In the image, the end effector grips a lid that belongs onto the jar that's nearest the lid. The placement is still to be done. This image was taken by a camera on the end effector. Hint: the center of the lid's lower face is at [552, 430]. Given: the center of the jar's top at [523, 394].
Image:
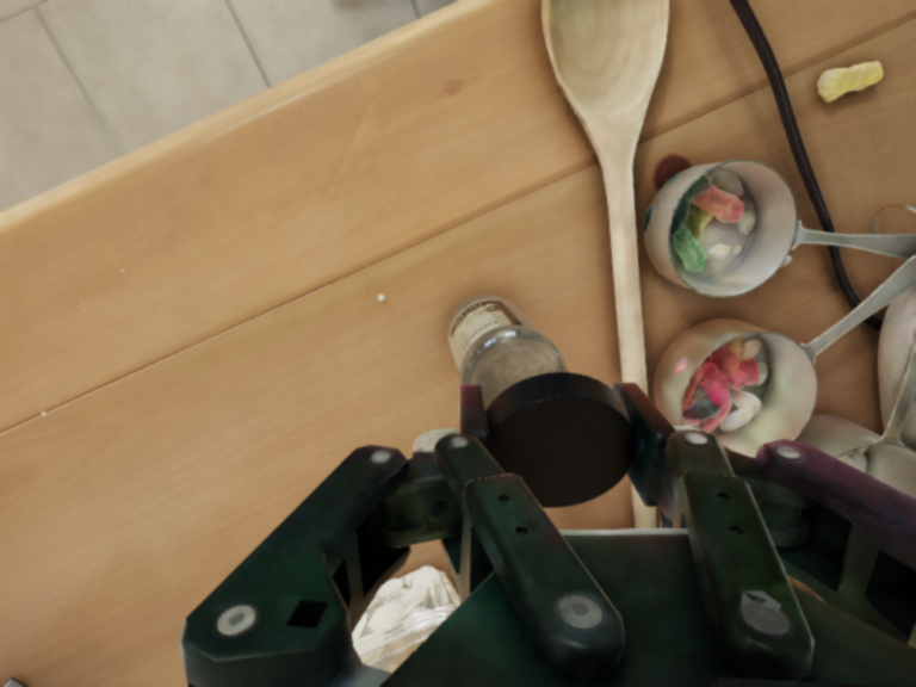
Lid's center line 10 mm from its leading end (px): [558, 455]
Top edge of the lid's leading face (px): [560, 371]
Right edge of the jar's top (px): [572, 392]
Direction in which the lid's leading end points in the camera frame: [0.00, -0.55, 0.84]
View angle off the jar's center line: 25°
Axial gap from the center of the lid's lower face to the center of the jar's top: 31 mm
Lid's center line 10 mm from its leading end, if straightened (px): [562, 446]
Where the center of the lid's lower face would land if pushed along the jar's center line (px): [528, 392]
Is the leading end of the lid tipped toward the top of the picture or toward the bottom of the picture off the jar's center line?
Up
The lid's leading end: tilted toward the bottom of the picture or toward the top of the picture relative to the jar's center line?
Up
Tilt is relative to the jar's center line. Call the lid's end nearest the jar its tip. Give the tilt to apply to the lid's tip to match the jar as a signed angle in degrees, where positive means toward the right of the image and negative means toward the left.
-5°
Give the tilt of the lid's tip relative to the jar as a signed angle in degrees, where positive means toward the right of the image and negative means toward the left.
+5°
